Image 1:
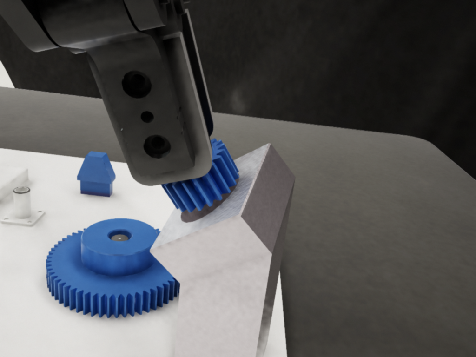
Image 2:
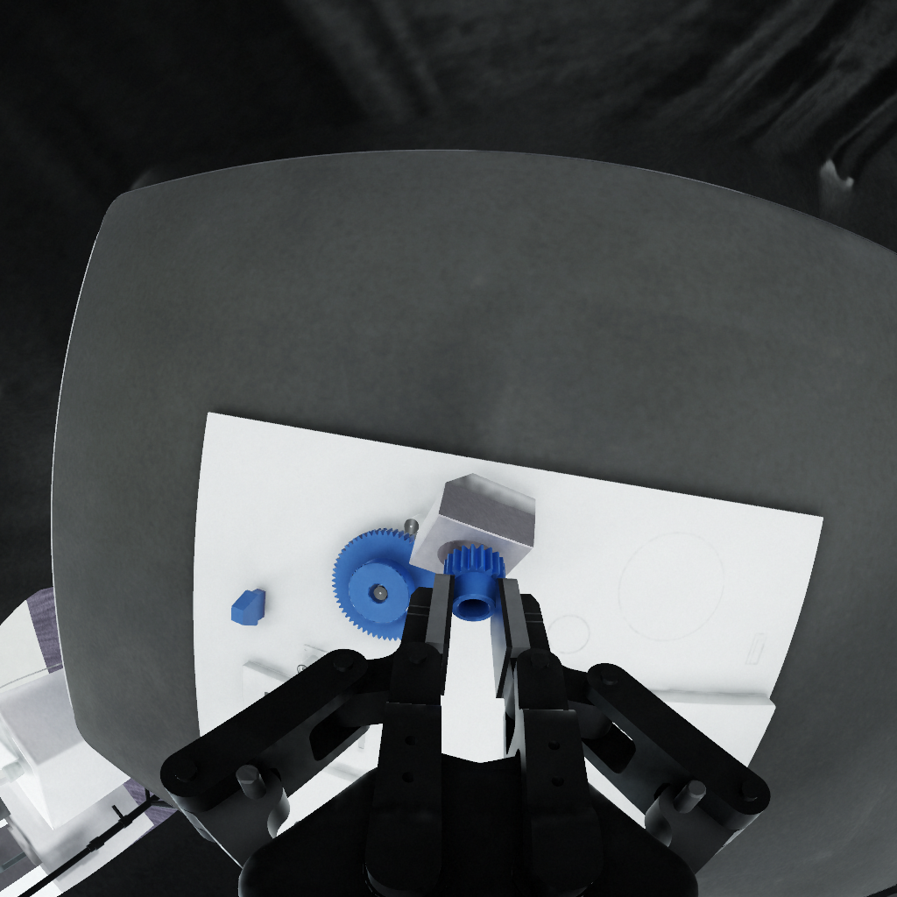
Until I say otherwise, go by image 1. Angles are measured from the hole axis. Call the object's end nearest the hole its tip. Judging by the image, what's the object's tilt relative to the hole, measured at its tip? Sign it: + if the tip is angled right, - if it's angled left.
-7°

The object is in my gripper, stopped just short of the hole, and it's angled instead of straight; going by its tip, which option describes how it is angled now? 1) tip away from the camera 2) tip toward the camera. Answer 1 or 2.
1

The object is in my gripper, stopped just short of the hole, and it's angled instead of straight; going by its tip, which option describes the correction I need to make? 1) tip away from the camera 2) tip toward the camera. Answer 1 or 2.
2

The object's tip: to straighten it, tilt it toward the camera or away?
Toward, by 10°.

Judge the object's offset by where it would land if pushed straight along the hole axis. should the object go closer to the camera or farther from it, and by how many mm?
farther from the camera, 3.5 mm

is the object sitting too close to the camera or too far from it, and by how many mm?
too close to the camera, 3.5 mm

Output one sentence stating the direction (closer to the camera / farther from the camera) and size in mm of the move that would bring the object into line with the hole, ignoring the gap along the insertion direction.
Move it 3.5 mm farther from the camera.

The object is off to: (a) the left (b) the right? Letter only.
b

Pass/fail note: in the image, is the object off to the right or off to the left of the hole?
Off to the right
